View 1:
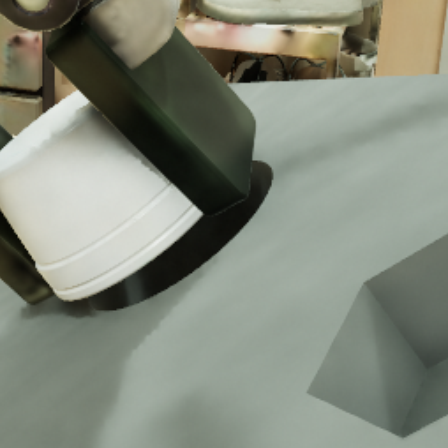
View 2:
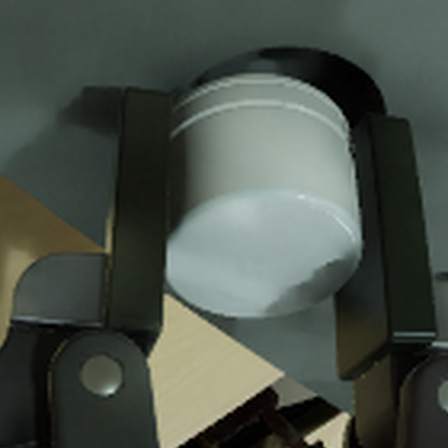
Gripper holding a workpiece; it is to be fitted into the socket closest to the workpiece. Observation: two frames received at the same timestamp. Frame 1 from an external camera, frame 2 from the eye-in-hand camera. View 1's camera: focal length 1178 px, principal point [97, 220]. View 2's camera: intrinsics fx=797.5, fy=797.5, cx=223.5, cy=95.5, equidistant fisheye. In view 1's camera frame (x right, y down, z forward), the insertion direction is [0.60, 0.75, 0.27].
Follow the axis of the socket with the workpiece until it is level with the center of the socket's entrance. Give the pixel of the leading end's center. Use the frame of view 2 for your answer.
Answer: [249, 136]

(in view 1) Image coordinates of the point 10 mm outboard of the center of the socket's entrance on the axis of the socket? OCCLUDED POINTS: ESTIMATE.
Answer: [140, 186]

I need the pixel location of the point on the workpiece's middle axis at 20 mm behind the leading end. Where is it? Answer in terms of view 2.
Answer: [260, 246]

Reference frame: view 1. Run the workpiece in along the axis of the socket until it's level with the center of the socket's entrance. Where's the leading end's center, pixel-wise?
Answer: [152, 250]

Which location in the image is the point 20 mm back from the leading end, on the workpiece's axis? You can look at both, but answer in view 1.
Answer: [65, 136]

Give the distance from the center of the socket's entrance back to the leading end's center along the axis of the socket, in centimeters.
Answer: 0.34 cm

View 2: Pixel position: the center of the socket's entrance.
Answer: [278, 130]

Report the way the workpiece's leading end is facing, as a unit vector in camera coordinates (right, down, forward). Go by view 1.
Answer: [0.59, 0.78, 0.22]

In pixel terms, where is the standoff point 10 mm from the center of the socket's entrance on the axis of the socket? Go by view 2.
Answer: [284, 176]

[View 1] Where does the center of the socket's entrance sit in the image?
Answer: [177, 233]

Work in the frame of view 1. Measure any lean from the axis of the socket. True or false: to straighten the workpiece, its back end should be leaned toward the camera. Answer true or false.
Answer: true

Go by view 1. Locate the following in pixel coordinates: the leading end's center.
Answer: [140, 235]

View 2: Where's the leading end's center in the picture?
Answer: [251, 151]

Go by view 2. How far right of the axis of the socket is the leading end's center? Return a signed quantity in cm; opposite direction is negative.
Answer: -0.49

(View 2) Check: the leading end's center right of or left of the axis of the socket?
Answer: Left
